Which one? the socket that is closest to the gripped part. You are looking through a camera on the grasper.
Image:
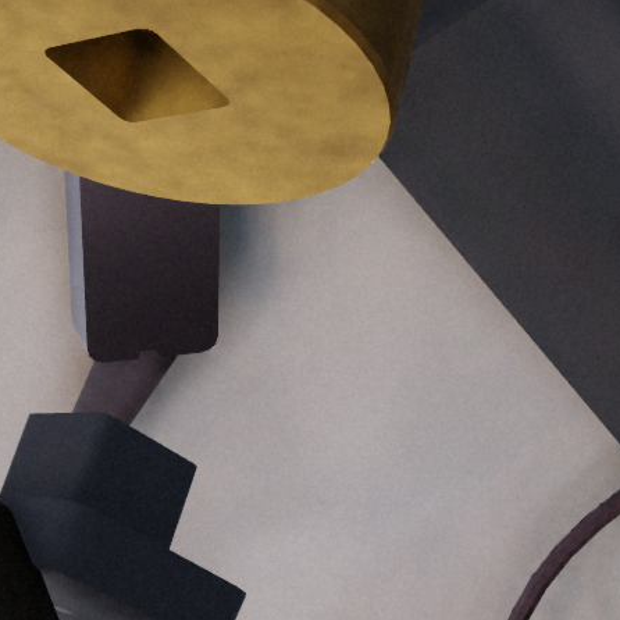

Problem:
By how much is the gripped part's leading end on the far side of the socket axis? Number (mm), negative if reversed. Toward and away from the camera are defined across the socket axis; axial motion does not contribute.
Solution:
3.2

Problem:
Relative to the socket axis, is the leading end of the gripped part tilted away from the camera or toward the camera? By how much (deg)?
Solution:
Toward, 4°

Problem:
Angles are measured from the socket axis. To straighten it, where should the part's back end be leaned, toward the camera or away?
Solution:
It should be leaned toward the camera.

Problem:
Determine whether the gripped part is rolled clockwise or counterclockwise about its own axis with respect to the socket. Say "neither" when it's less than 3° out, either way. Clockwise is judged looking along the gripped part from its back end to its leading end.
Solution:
Counterclockwise

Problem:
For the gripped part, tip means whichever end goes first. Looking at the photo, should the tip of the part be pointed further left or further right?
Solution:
It should be pointed further left.

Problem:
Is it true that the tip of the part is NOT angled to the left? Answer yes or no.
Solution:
yes
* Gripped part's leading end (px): [112, 440]
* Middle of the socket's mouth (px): [137, 77]
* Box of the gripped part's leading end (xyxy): [23, 412, 202, 468]
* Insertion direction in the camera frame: [0.25, -0.91, 0.33]
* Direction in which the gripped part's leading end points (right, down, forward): [0.32, -0.91, 0.27]
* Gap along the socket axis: 24.0 mm
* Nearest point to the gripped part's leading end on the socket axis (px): [42, 404]
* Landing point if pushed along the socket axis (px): [200, 119]
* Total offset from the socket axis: 5.9 mm
